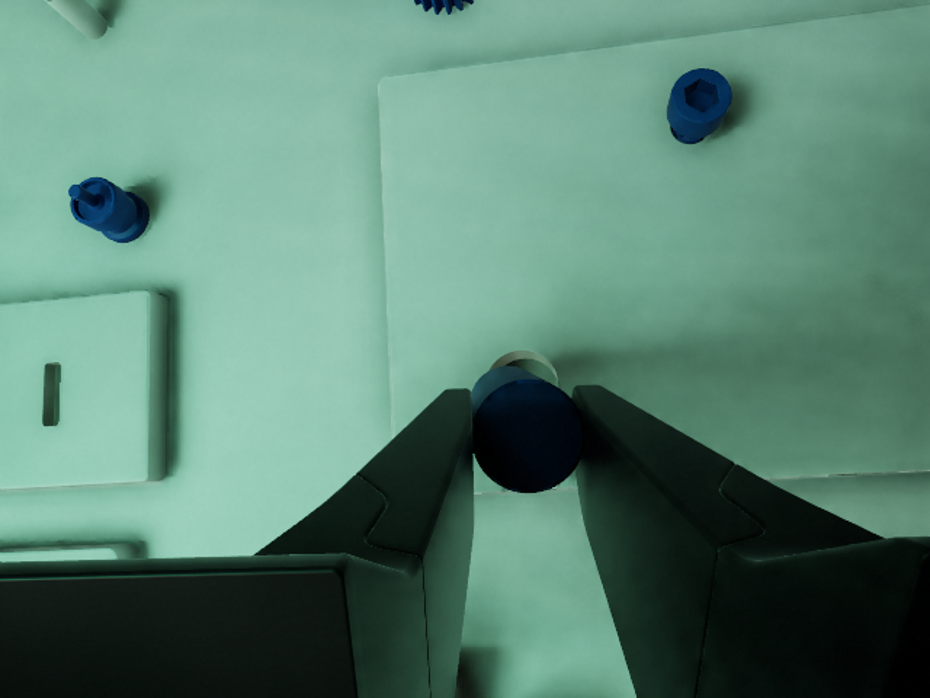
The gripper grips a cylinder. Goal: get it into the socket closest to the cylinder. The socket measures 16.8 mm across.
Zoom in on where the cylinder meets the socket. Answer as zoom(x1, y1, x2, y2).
zoom(360, 270, 600, 510)
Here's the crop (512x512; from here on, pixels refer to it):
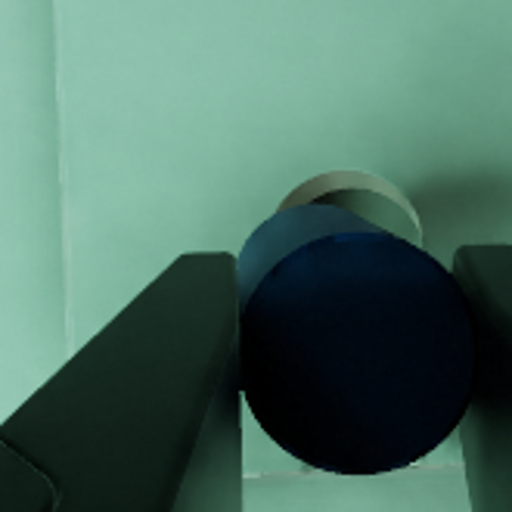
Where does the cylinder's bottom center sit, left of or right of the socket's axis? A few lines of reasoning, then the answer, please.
Bottom at (314, 285), socket at (344, 248)
Gap along the axis ≈ 14.3 mm
Pushed straight in, it lands at (326, 294)
Its miss has a component of 18.9 px left
Scale that way ≈ 9.31 px/mm
Offset = 18.9 / 9.31 = 2.0 mm
Answer: Left
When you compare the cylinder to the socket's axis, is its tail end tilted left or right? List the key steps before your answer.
Bottom at (314, 285)
30 mm back along its center line: (337, 321)
If it were straight, that would be at (281, 258)
The difference has a component of 54.3 px right
At about 12.7 px/mm, that's 54.3 / 12.7 = 4.3 mm
Its tail end leans asin(4.3 / 30) = 8° that way, so its bottom points left
Answer: Right
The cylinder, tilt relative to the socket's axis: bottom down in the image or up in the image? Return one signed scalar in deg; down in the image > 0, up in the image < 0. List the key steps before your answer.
Bottom at (314, 285)
30 mm back along its center line: (337, 321)
If it were straight, that would be at (281, 258)
The difference has a component of 62.5 px down in the image
At about 12.75 px/mm, that's 62.5 / 12.75 = 4.9 mm
Its tail end leans asin(4.9 / 30) = 9° that way, so its bottom points up in the image
Answer: -9
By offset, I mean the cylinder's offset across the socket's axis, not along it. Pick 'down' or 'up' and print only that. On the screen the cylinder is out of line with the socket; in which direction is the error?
down
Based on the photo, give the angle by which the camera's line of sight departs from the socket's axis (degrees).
7
